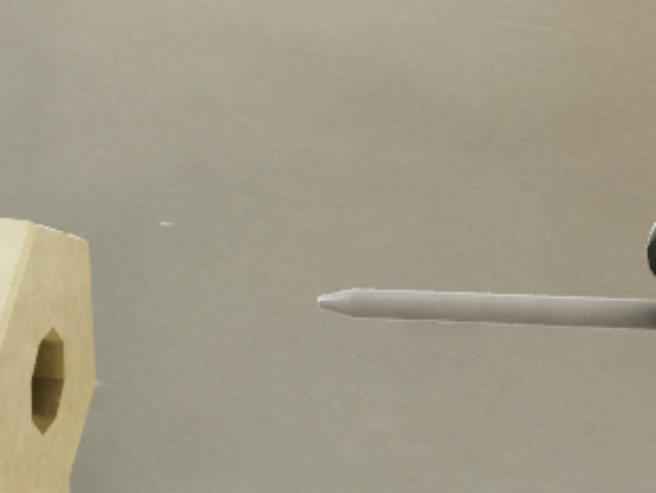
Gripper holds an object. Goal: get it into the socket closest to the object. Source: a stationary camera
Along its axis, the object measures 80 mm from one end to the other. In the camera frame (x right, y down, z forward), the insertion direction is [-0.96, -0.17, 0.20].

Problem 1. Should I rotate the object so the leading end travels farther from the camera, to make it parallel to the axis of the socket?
No
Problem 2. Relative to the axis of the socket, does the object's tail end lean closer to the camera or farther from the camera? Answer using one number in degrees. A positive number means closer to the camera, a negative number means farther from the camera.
+4
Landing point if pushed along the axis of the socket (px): (66, 271)
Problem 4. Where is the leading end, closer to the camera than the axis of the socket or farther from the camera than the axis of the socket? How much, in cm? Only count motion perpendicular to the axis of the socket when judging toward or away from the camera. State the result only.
0.15 cm farther
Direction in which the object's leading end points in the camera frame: [-0.96, -0.10, 0.28]
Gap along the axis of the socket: 2.01 cm
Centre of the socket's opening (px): (48, 381)
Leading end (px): (317, 302)
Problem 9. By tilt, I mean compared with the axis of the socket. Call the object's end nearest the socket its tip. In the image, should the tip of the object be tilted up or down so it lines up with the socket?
up
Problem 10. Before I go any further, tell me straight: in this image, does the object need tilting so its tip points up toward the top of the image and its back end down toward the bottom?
Yes
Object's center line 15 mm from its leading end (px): (515, 309)
